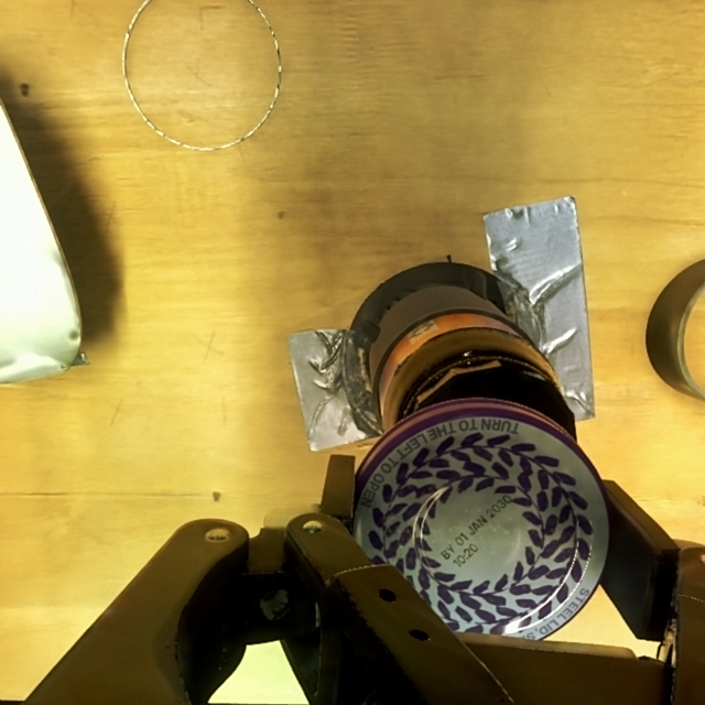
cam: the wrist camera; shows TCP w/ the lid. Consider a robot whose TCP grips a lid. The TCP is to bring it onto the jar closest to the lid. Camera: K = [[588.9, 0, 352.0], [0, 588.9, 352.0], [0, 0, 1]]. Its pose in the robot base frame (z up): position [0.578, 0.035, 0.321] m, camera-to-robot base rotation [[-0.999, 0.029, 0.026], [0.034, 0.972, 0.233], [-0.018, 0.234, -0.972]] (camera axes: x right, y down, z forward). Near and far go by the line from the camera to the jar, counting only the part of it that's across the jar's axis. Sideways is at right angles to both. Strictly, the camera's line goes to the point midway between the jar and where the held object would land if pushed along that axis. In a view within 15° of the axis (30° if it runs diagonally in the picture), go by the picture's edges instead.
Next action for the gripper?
Tilt the lid's rear end 3 deg away from the camera, pivoting on its leading end. Shift the lid 13.0 mm right and 7.2 mm away from the camera. Then guide it straight on.

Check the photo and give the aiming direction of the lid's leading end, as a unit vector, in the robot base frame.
[-0.01, 0.06, -1.00]

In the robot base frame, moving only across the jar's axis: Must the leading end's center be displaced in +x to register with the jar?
No

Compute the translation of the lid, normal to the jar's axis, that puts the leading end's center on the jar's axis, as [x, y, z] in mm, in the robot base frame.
[-14.8, 1.6, 0.0]

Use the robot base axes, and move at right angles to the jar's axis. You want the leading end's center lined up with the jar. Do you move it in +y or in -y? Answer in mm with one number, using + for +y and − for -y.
1.6
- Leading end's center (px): (473, 521)
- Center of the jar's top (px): (490, 451)
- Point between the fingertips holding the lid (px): (465, 489)
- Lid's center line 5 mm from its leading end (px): (476, 530)
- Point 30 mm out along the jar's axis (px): (512, 492)
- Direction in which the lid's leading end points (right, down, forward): [0.03, -0.18, 0.98]
